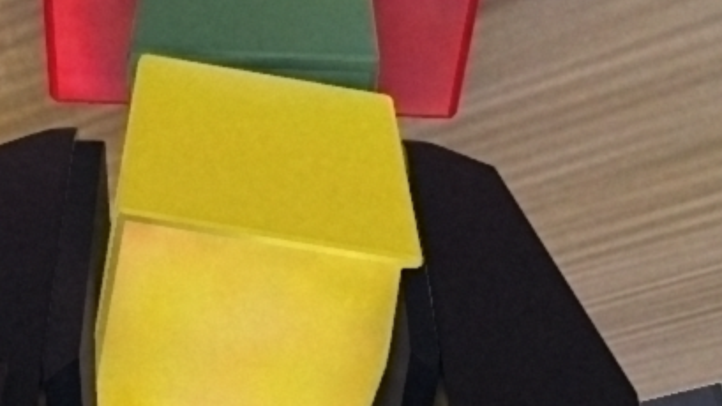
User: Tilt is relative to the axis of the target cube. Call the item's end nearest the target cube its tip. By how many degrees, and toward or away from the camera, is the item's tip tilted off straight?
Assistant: 4 degrees, away from the camera.
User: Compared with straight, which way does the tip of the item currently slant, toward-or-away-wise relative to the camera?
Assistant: Away from the camera
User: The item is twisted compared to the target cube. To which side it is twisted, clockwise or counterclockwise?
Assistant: Clockwise
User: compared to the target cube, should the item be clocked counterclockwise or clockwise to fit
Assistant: counterclockwise
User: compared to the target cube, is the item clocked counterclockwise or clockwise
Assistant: clockwise
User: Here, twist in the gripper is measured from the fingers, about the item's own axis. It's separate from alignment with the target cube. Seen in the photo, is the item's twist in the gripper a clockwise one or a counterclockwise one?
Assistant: It's a clockwise twist.
